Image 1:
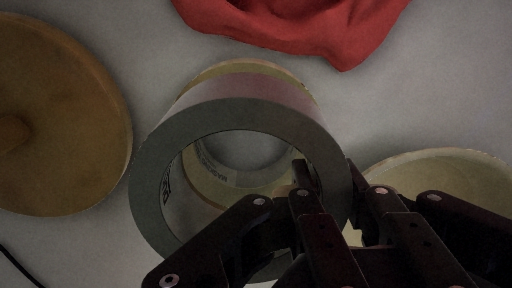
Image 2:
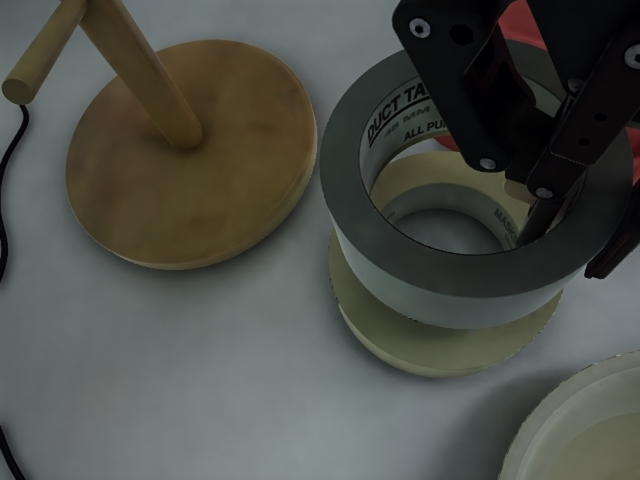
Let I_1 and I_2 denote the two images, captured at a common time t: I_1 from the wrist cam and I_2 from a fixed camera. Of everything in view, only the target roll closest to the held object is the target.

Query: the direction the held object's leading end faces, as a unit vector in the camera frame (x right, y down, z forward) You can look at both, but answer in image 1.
[0.00, -0.42, 0.91]

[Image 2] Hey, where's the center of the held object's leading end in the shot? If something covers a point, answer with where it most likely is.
[456, 210]

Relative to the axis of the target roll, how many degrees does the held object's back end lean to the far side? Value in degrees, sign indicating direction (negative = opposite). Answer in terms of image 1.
0

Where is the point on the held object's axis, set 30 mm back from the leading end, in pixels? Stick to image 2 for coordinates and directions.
[464, 176]

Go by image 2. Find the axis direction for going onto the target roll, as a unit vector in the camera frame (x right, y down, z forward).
[0.16, 0.37, 0.91]

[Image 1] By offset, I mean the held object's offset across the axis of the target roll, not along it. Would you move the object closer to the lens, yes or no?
No

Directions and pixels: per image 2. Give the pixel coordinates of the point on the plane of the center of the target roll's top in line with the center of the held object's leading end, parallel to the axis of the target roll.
[450, 240]

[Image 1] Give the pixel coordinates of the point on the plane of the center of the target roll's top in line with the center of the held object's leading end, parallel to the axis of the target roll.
[247, 135]

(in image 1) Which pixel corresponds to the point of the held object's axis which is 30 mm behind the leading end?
[243, 184]

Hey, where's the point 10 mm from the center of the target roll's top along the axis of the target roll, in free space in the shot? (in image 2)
[443, 243]

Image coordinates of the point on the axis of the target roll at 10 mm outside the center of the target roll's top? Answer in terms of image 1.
[245, 150]

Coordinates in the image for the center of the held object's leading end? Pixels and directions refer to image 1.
[245, 158]

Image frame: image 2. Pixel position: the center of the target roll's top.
[442, 250]

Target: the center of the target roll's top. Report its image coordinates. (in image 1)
[245, 143]

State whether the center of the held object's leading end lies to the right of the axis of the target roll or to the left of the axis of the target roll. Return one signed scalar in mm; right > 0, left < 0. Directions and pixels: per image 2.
+2.6

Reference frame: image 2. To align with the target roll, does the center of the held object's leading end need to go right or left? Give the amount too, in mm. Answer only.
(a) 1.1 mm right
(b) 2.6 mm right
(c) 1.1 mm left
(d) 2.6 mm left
d
